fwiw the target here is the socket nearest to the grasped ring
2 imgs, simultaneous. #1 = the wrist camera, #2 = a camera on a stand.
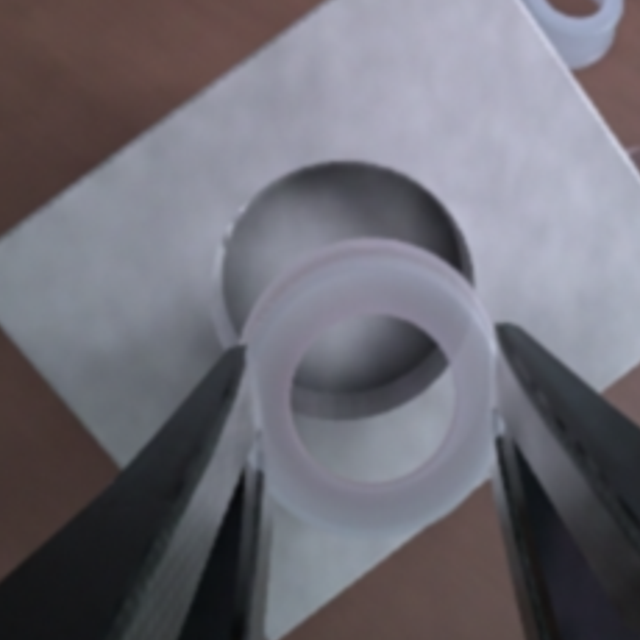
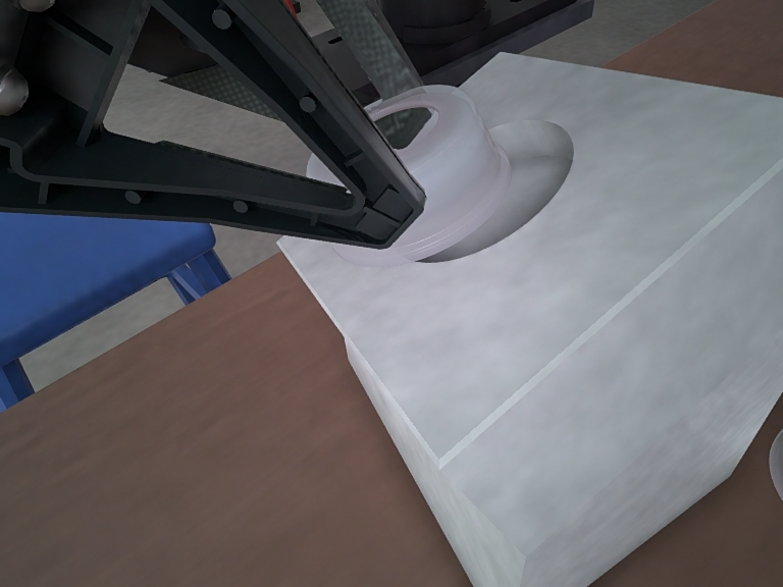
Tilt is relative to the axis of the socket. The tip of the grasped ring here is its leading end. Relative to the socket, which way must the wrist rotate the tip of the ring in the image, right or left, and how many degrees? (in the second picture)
Right, 8 degrees

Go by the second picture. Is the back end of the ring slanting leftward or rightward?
It slants rightward.

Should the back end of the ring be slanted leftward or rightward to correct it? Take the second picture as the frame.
It should be slanted leftward.

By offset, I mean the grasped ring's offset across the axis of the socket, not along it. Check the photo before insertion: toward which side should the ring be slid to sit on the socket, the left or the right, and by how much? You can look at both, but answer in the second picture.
The right, 12.6 mm

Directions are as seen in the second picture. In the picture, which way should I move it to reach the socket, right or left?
right

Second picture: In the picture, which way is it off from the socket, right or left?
left
